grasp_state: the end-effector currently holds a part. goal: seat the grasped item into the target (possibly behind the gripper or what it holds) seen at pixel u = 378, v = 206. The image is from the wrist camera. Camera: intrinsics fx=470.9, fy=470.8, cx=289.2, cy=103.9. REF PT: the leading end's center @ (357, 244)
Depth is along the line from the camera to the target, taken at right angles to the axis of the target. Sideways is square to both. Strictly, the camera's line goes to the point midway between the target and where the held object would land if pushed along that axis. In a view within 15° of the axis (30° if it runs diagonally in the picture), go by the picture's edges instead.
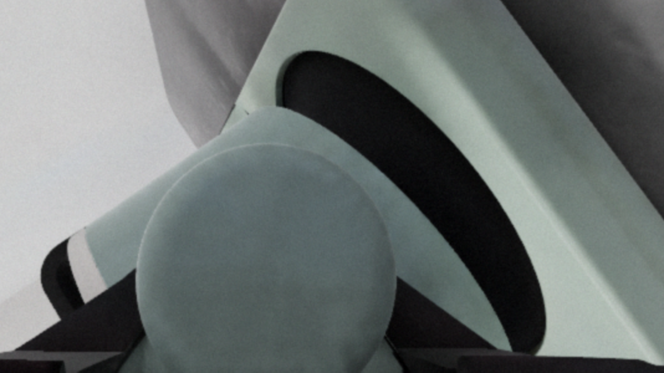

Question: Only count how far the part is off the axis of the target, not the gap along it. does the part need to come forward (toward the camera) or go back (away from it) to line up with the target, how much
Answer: forward, 9.4 mm

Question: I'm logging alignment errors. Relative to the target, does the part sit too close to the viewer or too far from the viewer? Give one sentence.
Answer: It sits too far from the viewer.

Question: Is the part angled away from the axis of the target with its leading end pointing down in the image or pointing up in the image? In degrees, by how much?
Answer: 4 degrees up

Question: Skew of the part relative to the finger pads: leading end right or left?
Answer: Right

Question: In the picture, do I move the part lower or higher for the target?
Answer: Move it higher in the picture.

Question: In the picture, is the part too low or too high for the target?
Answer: It's too low in the picture.

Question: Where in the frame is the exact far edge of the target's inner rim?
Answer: (341, 238)

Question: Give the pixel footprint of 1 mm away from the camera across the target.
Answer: 0.8

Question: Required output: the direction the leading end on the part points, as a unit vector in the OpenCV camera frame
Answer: [0.75, -0.56, 0.36]

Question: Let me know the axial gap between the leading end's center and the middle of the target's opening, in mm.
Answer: 16.0

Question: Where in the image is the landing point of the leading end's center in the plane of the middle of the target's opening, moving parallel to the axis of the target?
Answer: (383, 224)

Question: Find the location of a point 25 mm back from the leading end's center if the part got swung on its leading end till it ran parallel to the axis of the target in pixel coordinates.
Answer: (315, 279)
